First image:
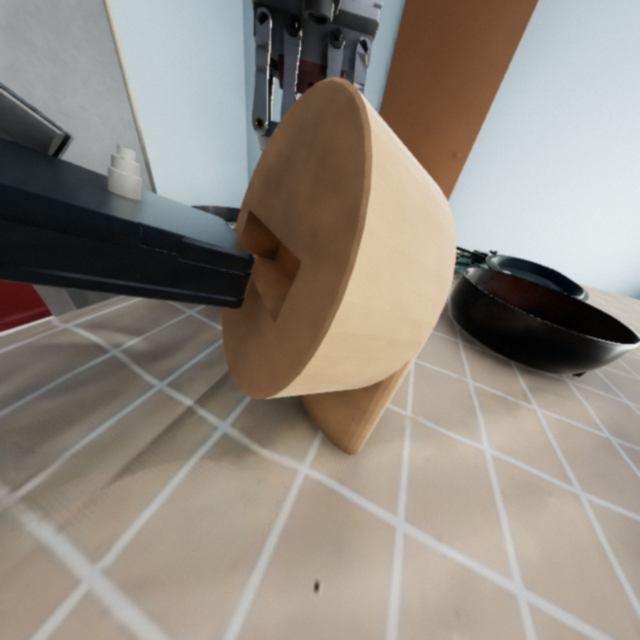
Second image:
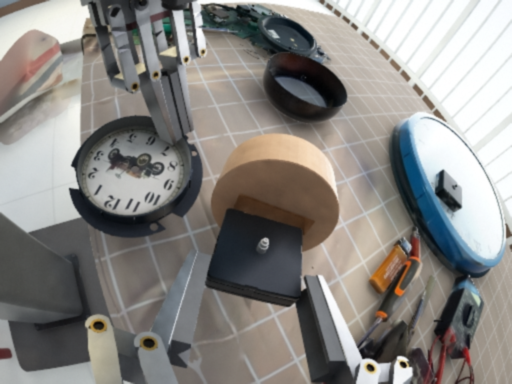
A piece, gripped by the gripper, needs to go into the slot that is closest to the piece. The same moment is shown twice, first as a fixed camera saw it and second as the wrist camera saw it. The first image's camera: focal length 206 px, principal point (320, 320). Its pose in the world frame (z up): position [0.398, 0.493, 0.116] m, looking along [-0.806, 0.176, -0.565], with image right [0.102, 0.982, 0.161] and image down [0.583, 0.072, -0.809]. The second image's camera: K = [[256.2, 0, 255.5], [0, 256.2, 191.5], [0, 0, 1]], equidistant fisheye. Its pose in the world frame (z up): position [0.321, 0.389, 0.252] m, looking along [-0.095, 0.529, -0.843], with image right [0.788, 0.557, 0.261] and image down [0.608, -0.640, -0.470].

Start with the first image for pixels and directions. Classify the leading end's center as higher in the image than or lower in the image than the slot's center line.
Lower
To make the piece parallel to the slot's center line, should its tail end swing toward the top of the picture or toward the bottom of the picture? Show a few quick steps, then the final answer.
Leading end at (231, 254)
30 mm back along its center line: (113, 221)
If it were straight, that would be at (114, 217)
The difference has a component of 3.8 px toward the bottom of the picture
At about 3.9 px/mm, that's 3.8 / 3.9 = 1.0 mm
Its tail end leans asin(1.0 / 30) = 2° that way, so its leading end points toward the top of the picture
Final answer: Up
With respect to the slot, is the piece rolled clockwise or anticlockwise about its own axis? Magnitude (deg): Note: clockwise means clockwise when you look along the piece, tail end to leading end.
4° anticlockwise
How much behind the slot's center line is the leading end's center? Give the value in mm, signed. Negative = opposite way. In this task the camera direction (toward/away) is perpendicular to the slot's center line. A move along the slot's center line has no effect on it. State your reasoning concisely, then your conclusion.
The first image: leading end at (231, 254), slot at (259, 253)
The second image: leading end at (263, 224), slot at (274, 215)
Let g be the gap along the axis, d the offset away from the first image's camera, and s the offset downward in the first image
s ≈ 3.1 mm
In the first image it looks 8.7 mm out along the axis: 0.95 g + 0.31 d - 0.01 s = 8.7
In the second image it looks -6.9 mm across the axis (right is positive): -1.0 d - 0.01 s = -6.9
Solving: g = 6.9 mm, d = 6.9 mm
Final answer: +6.9
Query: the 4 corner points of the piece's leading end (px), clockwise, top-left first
(224, 218), (259, 257), (244, 310), (217, 252)
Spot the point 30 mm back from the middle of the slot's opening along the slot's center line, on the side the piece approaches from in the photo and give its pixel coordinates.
(146, 215)
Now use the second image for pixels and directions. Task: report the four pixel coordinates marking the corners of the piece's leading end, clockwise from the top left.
(228, 206), (302, 227), (295, 240), (224, 219)
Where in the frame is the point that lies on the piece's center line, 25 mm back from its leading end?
(258, 252)
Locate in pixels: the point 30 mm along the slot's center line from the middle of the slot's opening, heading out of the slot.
(269, 247)
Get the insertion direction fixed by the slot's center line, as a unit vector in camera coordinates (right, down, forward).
[0.15, -0.62, 0.77]
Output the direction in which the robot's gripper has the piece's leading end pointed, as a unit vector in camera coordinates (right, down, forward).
[0.14, -0.65, 0.75]
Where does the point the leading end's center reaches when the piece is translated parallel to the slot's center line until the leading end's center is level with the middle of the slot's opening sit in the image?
(264, 217)
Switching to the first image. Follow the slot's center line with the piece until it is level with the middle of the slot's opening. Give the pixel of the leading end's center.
(251, 259)
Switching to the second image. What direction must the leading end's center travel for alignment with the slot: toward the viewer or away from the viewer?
Toward
